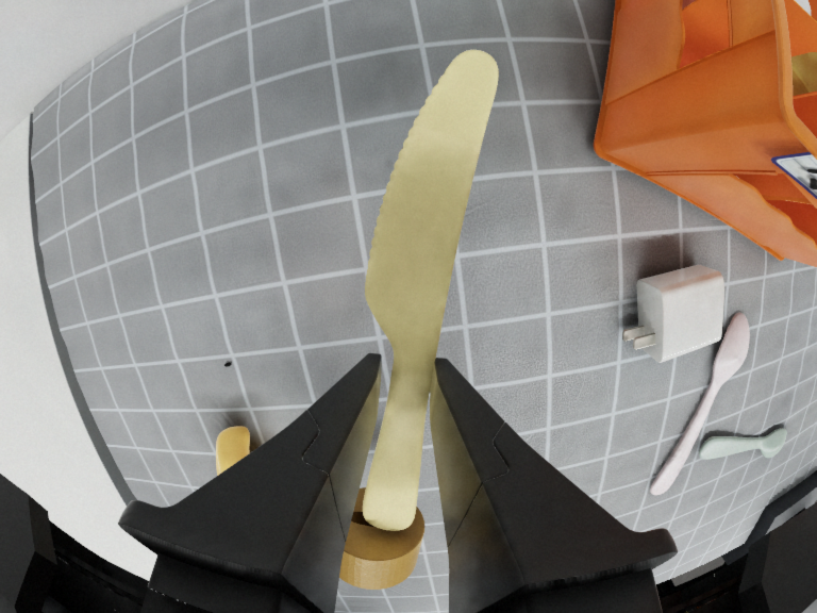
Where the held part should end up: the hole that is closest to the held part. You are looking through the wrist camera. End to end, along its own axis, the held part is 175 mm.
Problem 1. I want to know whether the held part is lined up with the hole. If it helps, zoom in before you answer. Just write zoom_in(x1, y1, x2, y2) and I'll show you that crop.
zoom_in(260, 350, 520, 610)
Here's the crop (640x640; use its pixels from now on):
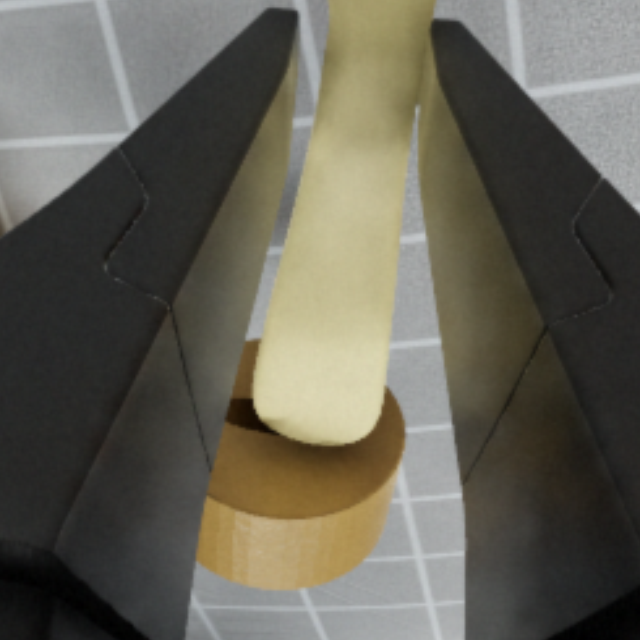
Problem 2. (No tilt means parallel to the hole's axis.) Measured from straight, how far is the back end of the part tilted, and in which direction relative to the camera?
8.1°, toward the camera
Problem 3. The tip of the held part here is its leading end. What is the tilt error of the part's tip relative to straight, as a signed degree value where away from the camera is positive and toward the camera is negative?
+8.1°
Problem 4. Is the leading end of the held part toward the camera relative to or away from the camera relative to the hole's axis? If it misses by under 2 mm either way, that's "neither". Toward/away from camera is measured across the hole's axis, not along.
Toward
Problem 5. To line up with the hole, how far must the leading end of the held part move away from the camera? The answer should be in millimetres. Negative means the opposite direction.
+6
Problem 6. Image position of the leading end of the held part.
[310, 438]
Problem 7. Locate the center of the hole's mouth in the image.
[283, 419]
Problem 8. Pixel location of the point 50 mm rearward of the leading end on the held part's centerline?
[337, 263]
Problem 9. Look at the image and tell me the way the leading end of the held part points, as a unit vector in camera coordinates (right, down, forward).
[-0.12, 0.91, 0.40]
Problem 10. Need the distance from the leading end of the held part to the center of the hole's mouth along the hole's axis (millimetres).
3 mm
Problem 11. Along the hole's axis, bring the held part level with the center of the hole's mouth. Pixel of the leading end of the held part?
[309, 446]
